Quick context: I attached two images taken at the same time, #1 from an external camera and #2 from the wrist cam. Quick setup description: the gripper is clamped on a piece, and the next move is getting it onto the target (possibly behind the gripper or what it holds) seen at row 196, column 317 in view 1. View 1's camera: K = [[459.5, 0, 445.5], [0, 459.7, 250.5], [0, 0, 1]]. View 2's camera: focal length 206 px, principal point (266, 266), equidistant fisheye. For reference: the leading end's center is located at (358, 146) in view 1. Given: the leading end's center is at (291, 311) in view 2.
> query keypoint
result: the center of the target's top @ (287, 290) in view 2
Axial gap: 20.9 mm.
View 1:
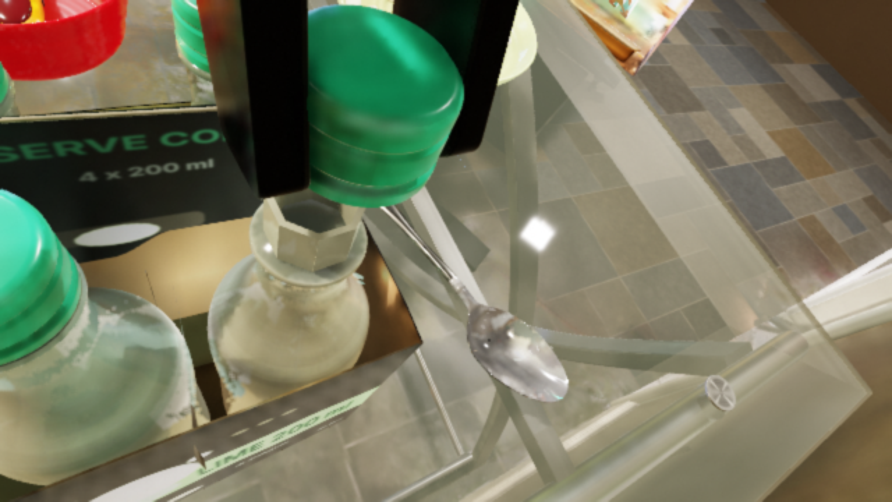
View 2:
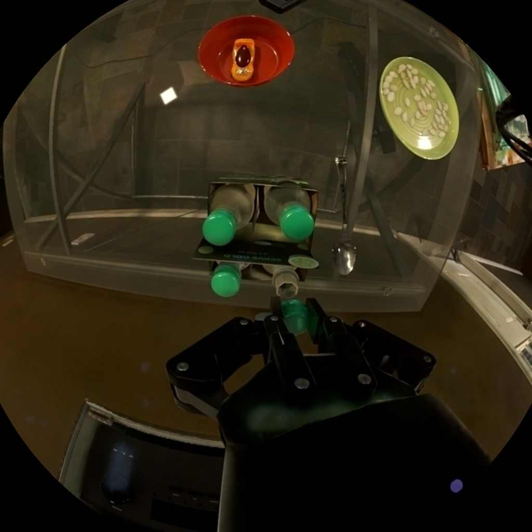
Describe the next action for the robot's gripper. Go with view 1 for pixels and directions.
Move the piece 5 mm left and 4 mm away from the camera. Then push it straight on.
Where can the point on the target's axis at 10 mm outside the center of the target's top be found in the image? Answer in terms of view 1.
(323, 164)
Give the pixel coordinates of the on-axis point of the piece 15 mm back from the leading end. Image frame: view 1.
(375, 71)
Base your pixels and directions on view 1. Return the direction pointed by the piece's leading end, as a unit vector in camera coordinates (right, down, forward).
[-0.32, 0.51, 0.80]
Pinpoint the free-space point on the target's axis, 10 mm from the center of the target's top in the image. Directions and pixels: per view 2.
(288, 297)
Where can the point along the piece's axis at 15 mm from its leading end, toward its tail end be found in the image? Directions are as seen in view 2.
(293, 323)
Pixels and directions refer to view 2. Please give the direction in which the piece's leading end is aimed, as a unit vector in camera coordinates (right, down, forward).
[-0.01, -0.48, 0.88]
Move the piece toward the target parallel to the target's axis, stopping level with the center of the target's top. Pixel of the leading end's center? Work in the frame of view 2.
(288, 295)
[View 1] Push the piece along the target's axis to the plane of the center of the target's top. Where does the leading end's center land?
(339, 216)
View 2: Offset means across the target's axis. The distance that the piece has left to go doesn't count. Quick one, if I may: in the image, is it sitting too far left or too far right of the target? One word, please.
right
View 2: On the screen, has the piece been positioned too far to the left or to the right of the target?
It has been positioned too far to the right.
